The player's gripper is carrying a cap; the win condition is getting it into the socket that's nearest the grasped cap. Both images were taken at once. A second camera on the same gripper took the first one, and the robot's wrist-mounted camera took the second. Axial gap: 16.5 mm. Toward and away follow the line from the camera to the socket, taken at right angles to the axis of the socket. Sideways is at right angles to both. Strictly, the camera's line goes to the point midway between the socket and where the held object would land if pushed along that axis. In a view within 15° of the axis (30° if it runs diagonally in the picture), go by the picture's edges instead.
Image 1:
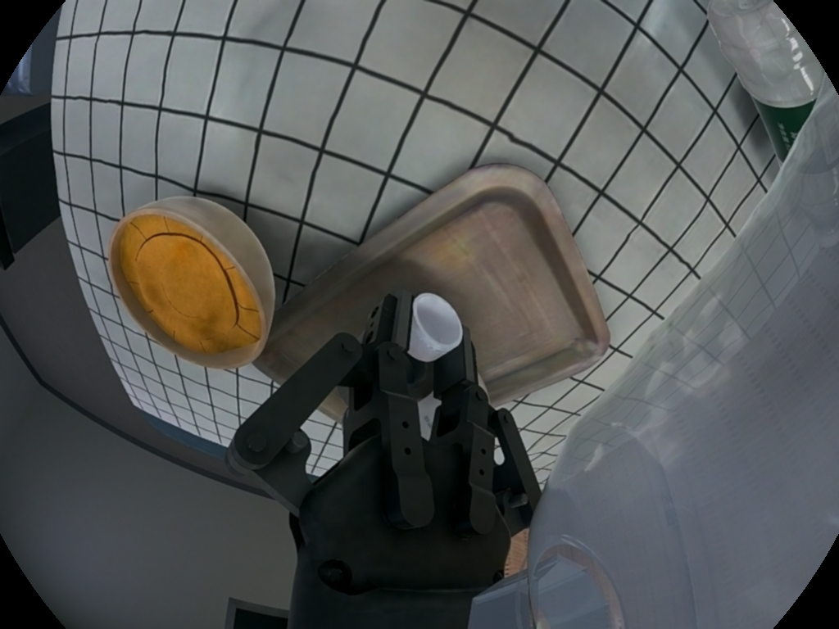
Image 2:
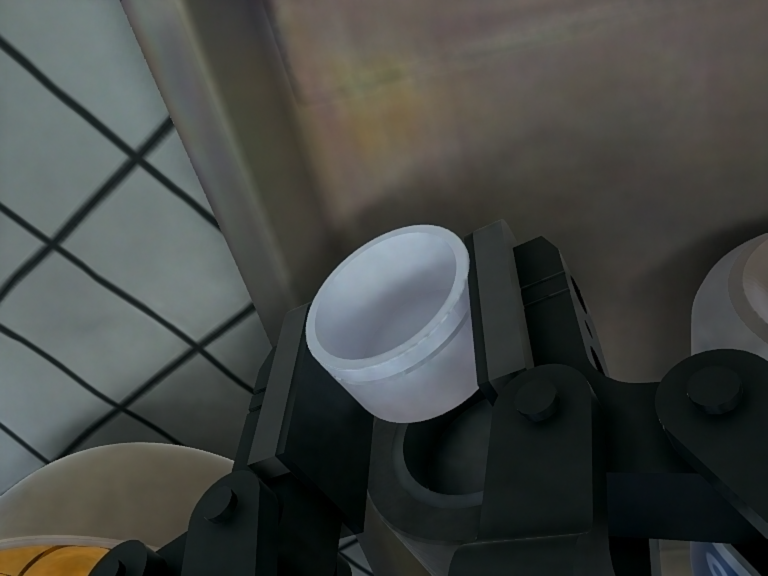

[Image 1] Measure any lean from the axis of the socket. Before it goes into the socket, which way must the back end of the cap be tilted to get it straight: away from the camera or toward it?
The back end must be tilted 6° away from the camera.
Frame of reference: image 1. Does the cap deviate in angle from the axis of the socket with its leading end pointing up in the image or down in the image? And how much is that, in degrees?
up, 4 deg
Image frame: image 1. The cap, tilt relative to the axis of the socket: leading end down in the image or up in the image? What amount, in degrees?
up, 4 deg
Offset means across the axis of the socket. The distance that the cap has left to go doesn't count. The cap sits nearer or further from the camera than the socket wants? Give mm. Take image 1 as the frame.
Further, 2.1 mm.
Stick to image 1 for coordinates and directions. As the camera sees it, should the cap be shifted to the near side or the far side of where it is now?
the near side
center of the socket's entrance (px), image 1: (402, 357)
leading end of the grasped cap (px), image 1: (418, 335)
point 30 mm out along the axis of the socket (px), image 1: (437, 326)
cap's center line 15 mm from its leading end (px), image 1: (437, 321)
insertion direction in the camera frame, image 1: [-0.60, 0.59, 0.54]
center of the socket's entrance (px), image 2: (477, 421)
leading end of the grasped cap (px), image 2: (429, 351)
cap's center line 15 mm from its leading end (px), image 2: (387, 298)
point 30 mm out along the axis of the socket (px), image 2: (398, 306)
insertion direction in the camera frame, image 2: [0.50, 0.72, 0.49]
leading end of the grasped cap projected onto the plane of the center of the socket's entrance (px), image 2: (470, 410)
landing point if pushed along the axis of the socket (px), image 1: (400, 352)
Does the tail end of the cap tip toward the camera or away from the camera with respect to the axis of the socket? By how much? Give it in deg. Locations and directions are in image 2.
toward, 7 deg
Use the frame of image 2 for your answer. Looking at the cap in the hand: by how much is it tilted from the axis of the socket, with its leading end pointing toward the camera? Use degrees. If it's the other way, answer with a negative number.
-7
